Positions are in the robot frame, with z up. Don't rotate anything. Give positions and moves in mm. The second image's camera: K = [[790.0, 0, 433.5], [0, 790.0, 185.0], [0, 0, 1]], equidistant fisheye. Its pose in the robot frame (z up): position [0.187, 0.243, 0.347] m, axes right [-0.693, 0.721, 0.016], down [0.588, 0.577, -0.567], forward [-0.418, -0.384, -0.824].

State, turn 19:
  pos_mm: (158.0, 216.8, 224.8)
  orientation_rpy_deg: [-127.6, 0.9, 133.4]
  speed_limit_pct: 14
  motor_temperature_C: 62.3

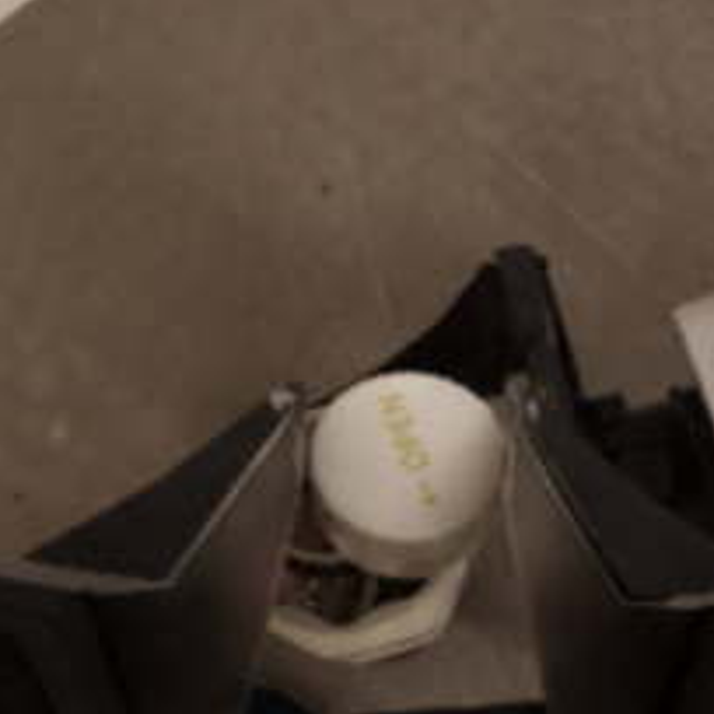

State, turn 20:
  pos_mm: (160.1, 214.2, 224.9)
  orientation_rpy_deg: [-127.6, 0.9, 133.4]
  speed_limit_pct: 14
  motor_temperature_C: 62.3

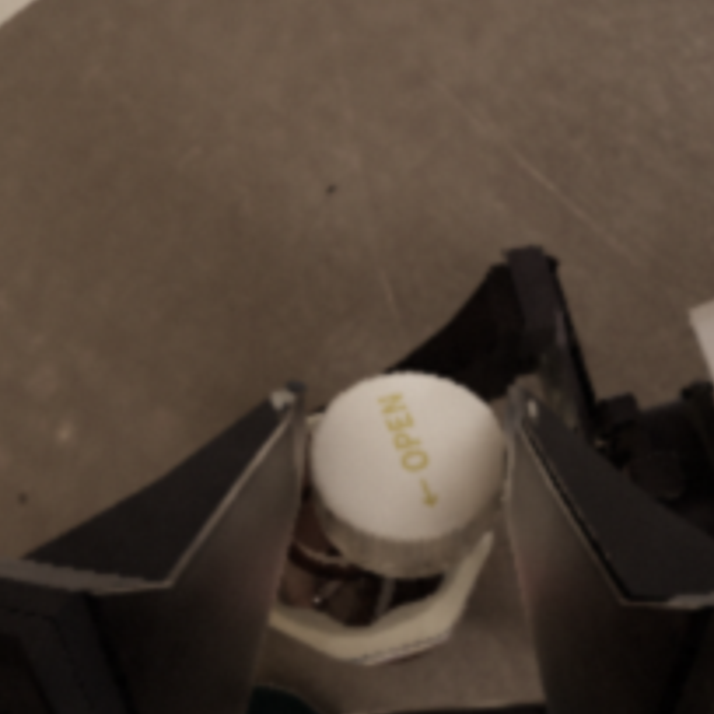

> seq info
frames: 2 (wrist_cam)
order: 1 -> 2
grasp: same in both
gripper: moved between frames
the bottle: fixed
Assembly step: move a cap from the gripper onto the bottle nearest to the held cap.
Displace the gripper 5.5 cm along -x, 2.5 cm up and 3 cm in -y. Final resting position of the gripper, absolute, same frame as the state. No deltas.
(105.1, 184.2, 249.9)

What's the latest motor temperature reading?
62.3 C

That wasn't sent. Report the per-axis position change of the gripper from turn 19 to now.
(2.1, -2.6, 0.1)
